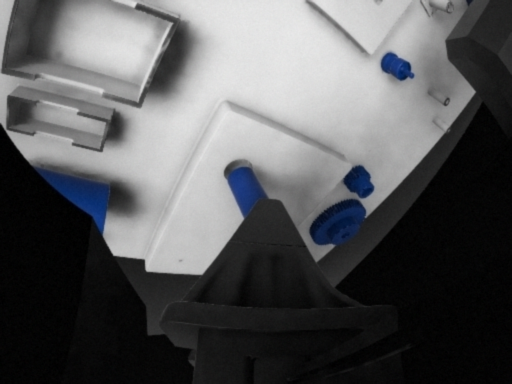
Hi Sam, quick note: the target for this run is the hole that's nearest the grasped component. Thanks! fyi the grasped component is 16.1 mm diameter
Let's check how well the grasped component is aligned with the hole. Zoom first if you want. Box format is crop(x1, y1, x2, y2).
crop(180, 120, 280, 220)
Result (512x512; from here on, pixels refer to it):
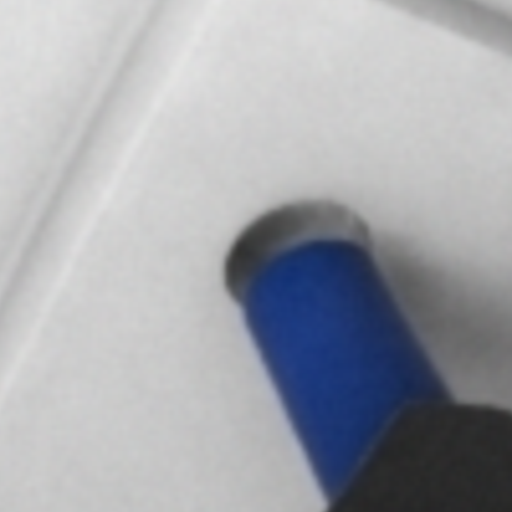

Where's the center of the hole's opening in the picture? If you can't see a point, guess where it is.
x=299, y=262

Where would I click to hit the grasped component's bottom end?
x=311, y=293

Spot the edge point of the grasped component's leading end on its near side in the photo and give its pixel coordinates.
x=291, y=244

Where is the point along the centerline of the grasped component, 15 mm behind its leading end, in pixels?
x=358, y=386

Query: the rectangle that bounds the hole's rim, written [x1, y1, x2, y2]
[225, 202, 372, 318]

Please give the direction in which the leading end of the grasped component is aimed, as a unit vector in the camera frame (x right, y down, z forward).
[-0.37, -0.68, 0.64]

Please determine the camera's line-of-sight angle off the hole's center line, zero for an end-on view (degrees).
44

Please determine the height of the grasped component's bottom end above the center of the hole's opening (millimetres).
2.3

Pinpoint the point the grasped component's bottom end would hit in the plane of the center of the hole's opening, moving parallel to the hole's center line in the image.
x=305, y=280

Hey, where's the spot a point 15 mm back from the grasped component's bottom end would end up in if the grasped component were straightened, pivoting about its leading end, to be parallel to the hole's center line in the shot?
x=349, y=389

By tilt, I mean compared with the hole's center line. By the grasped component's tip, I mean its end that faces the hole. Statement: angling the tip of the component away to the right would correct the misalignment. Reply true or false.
true

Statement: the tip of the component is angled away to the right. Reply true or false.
false

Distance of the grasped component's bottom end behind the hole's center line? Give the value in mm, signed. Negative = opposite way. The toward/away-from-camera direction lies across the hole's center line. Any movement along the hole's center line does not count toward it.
2.8

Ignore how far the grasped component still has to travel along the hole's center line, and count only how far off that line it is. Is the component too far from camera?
Yes
